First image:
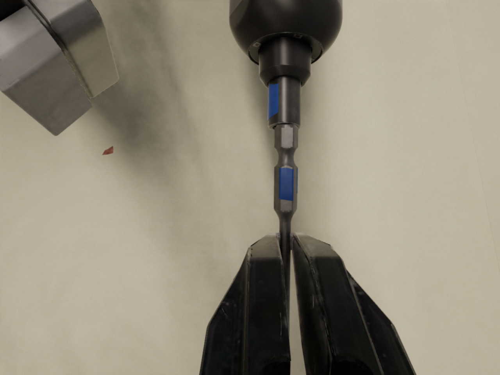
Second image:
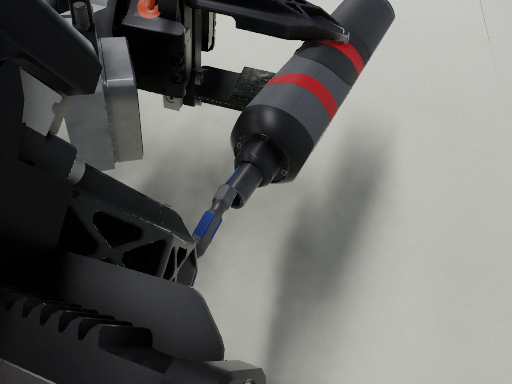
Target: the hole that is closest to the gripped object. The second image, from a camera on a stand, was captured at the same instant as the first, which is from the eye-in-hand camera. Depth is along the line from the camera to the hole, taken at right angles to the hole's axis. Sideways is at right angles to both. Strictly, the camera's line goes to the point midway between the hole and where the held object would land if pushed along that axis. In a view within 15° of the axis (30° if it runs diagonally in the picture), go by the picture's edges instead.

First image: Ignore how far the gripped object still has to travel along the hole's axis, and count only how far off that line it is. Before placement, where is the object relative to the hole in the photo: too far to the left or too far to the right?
It's too far to the right.

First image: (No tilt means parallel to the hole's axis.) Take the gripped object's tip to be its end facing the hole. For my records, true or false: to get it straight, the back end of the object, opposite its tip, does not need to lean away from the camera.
True

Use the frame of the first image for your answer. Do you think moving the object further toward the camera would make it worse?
Yes

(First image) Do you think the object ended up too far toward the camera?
Yes
